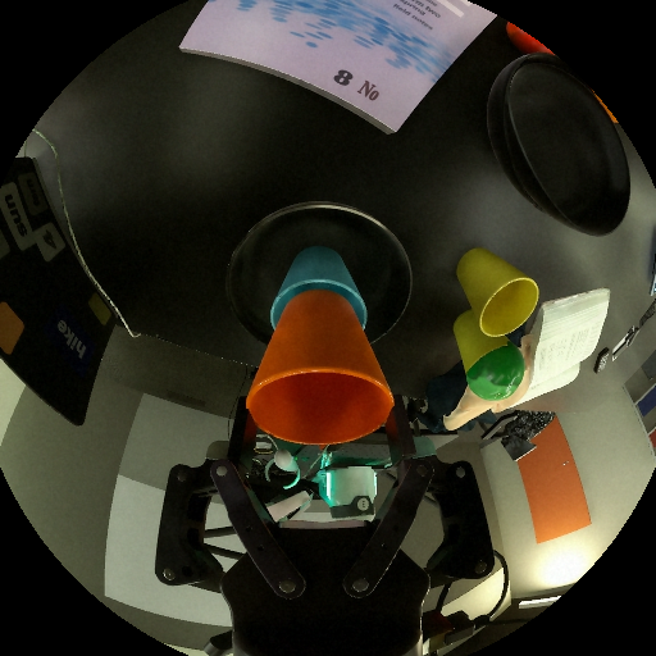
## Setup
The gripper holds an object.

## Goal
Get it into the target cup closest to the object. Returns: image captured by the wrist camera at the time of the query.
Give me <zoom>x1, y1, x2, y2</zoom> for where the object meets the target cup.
<zoom>170, 200, 460, 490</zoom>
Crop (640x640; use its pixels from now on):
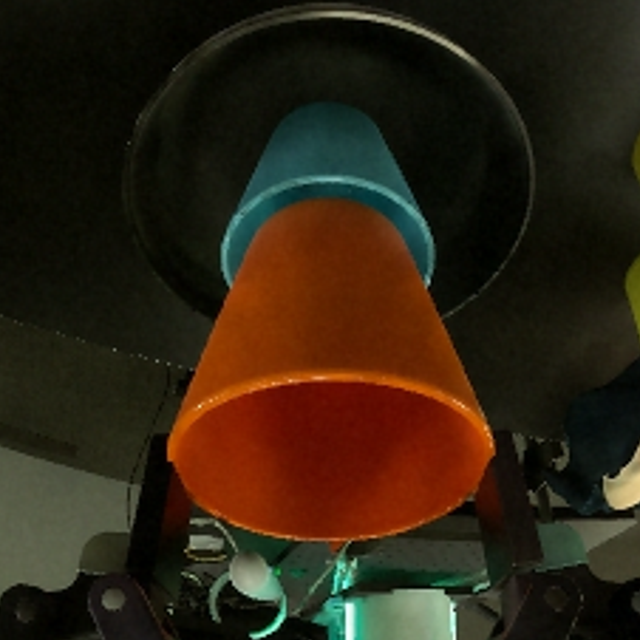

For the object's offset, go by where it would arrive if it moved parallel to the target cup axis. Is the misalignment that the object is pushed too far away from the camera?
No

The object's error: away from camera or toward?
Toward the camera.

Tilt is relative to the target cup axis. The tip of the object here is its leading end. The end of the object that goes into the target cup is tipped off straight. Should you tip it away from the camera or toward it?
toward

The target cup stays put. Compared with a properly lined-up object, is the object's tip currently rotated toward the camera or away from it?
The tip is rotated 4° away from the camera.
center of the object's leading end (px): (327, 263)
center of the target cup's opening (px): (328, 267)
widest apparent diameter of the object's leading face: 158 px
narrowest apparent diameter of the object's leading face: 125 px
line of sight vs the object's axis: 38°
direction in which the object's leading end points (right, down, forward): [-0.04, -0.64, 0.77]
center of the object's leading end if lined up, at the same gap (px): (328, 279)
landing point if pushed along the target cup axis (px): (327, 251)
